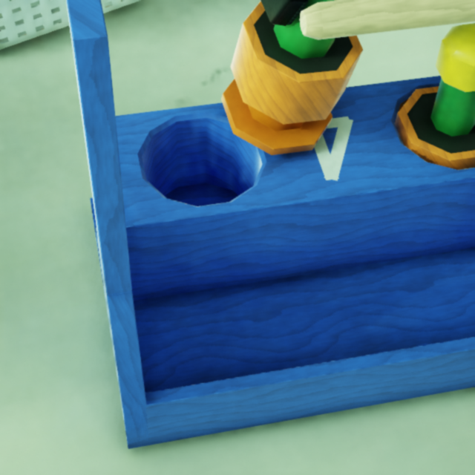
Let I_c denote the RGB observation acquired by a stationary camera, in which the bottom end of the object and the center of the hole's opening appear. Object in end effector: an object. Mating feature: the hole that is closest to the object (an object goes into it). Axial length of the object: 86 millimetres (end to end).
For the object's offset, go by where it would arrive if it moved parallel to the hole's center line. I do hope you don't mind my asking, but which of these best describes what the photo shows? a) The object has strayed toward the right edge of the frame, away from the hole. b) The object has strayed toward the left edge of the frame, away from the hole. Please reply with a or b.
a

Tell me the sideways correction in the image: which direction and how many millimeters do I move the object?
Left, 27.2 mm

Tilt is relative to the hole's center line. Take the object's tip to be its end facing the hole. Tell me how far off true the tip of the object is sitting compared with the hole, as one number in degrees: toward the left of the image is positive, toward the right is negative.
10°

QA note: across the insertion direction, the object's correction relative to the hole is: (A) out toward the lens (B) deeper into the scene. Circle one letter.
A

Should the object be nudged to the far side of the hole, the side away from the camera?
No

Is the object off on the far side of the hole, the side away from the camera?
Yes

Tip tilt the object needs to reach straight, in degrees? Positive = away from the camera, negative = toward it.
-6°
